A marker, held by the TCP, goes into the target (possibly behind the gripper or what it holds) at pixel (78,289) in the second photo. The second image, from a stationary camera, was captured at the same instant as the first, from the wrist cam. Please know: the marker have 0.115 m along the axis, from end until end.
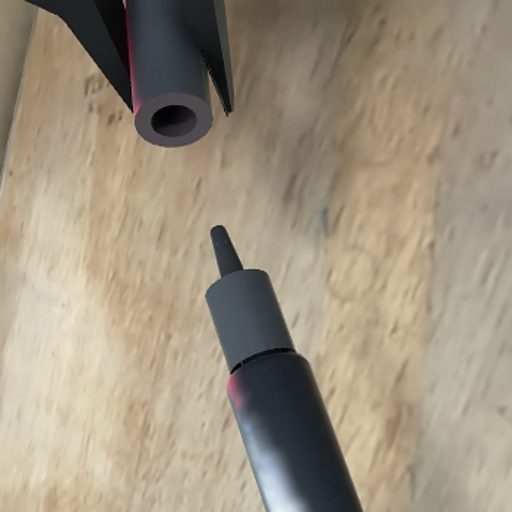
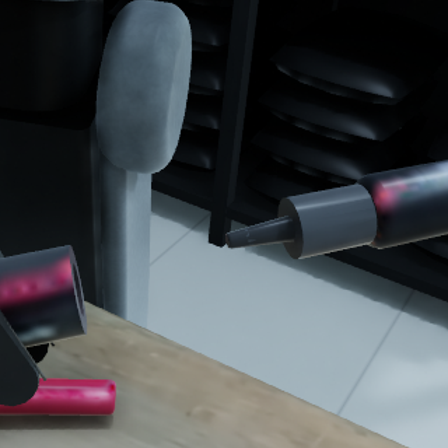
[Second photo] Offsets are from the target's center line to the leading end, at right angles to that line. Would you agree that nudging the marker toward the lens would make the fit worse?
No

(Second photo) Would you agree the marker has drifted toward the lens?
No

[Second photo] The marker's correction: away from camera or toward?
Toward the camera.

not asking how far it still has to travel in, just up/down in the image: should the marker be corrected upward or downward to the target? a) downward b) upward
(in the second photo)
a

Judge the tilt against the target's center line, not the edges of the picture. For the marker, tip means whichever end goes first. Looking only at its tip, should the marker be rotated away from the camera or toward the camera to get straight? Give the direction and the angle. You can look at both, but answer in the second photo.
Away from the camera, 11.0°

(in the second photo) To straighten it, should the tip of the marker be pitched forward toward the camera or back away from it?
The tip should be pitched back away from the camera.
